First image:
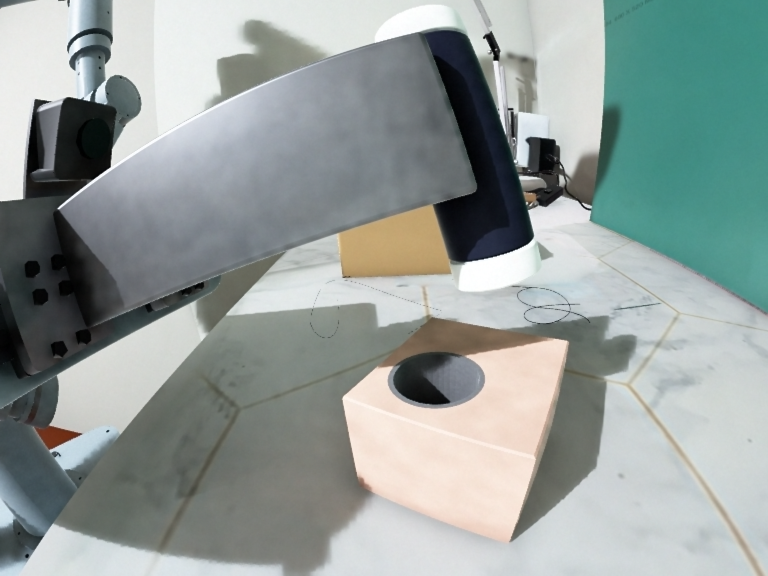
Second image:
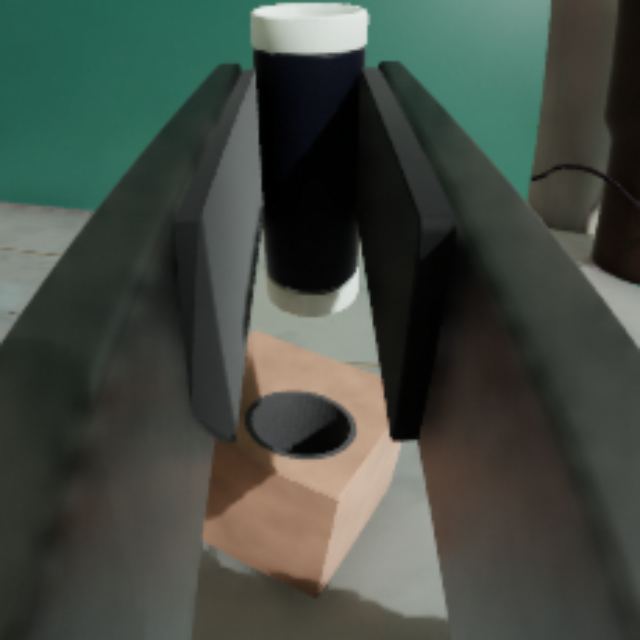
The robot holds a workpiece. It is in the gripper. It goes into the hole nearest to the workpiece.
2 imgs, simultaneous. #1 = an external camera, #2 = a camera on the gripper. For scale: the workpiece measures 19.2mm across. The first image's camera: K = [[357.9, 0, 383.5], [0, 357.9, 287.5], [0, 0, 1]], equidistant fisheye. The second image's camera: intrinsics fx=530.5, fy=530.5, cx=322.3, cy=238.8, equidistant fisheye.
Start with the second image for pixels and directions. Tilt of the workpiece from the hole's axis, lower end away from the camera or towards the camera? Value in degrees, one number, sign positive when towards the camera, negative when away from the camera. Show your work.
If it were straight, the workpiece would be seen about 66° from end-on
It's seen about 52° from end-on
Its tail end leans 66 - 52 = 14° towards the camera, so its lower end points away from the camera
=> -14

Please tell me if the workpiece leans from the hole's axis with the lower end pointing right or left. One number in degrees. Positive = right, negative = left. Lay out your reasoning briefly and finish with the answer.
Lower end at [312, 289]
50 mm back along its center line: [309, 49]
If it were straight, that would be at [344, 46]
The difference has a component of 31.4 px left
At about 5.6 px/mm, that's 31.4 / 5.6 = 5.6 mm
Its tail end leans asin(5.6 / 50) = 6° that way, so its lower end points right
=> 6

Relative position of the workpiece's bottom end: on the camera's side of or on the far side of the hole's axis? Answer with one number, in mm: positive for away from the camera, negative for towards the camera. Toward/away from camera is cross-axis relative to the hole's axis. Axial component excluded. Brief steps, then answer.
The second image: lower end at [312, 289], hole at [301, 422]
The first image: lower end at [498, 276], hole at [436, 377]
Let g be the gap along the axis, d the offset away from the second image's camera, and s the offset to the right in the second image
s ≈ -1.4 mm
In the second image it looks 27.9 mm out along the axis: 0.79 g + 0.62 d = 27.9
In the first image it looks 13.8 mm across the axis (right is positive): 1.0 d - 0.02 s = 13.8
Solving: g = 24.5 mm, d = 13.8 mm
=> 13.8
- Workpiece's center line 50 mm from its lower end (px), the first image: [427, 53]
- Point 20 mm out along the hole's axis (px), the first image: [435, 300]
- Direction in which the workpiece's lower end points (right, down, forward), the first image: [0.30, 0.93, 0.20]
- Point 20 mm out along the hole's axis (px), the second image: [312, 340]
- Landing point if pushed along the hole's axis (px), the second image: [299, 385]
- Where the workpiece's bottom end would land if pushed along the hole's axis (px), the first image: [493, 372]

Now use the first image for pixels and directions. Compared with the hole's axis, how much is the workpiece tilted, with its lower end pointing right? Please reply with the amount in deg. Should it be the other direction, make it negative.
15
